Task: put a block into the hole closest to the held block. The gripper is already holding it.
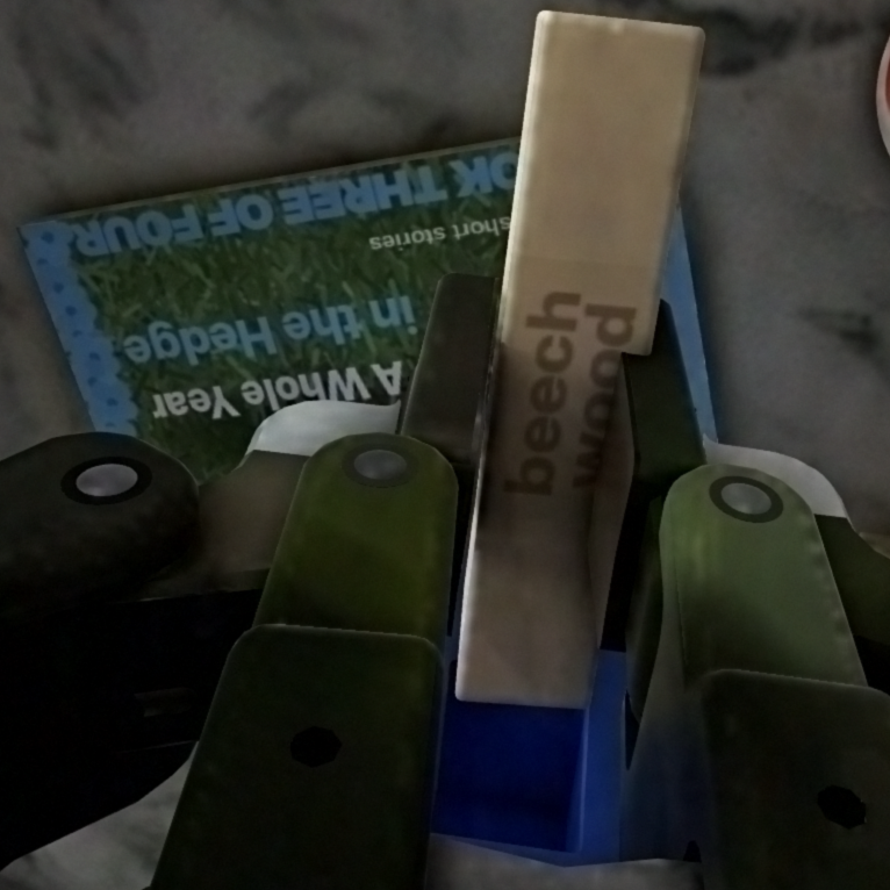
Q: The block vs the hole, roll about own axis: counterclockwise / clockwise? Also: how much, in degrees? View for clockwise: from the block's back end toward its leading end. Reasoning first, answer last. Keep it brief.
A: Across its leading end, its midline runs from (459,640) to (583,649)
Matched to the hole, that would run from (460,636) to (583,652)
So it's rolled about 5° counterclockwise
Final answer: counterclockwise, 5 deg
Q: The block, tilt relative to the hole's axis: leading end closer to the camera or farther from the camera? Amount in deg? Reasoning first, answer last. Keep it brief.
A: If it were straight, the block would be seen about 51° from end-on
It's seen about 57° from end-on
Its back end leans 57 - 51 = 6° farther from the camera, so its leading end points closer to the camera
Final answer: closer, 6 deg
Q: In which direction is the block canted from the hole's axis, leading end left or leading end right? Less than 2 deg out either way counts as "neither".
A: neither
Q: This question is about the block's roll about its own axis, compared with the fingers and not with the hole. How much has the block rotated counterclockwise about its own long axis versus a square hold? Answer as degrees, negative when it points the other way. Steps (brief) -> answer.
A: Across its leading end, its midline runs from (459,640) to (583,649)
Square in the fingers, that would run from (459,639) to (583,650)
So it's rolled about 1° counterclockwise
Final answer: 1
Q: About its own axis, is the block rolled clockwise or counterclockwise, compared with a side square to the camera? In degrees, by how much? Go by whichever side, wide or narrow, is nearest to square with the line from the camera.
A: counterclockwise, 4 deg
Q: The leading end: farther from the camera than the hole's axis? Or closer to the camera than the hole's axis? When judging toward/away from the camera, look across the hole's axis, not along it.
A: farther
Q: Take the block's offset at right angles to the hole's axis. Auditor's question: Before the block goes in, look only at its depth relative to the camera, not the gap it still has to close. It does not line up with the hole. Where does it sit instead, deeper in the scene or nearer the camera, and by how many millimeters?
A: Deeper in the scene, 3.0 mm
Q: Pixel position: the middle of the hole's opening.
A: (509,746)
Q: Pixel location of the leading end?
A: (521,644)
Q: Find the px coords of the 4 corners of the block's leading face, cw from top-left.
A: (464,586), (577,596), (590,714), (454,703)
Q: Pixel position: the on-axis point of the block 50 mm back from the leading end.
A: (566,244)
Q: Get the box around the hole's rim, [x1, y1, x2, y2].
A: [411, 658, 590, 855]
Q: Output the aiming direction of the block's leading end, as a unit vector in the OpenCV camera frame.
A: [-0.10, 0.96, 0.27]
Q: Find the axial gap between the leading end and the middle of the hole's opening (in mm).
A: 13.4 mm
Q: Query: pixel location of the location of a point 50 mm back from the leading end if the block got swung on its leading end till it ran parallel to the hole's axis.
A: (574,261)
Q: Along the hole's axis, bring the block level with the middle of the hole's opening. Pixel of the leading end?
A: (510,729)
